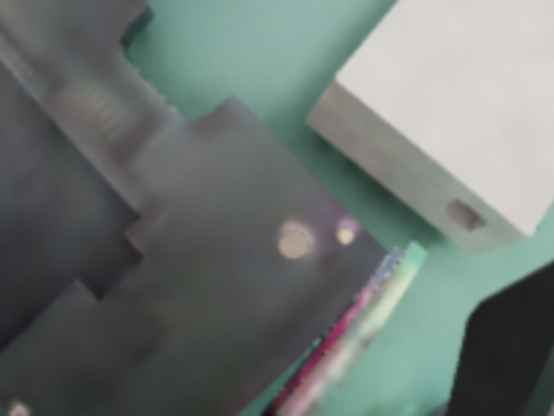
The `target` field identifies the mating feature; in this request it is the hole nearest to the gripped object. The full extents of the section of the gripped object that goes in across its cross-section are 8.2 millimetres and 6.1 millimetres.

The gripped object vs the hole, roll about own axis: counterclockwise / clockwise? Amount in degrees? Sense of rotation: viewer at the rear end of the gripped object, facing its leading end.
Unclear from this view: probably between 25° clockwise and 5° counterclockwise. I'd look again from closer, or from another side.

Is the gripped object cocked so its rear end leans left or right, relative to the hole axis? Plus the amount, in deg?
1° right
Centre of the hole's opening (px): (463, 216)
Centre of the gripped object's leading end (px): (411, 249)
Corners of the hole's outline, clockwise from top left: (438, 208), (458, 197), (490, 223), (468, 233)
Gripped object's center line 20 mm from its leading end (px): (347, 341)
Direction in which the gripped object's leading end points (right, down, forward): [0.57, -0.70, 0.42]
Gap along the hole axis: 12 mm
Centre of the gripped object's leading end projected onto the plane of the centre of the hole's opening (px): (447, 197)
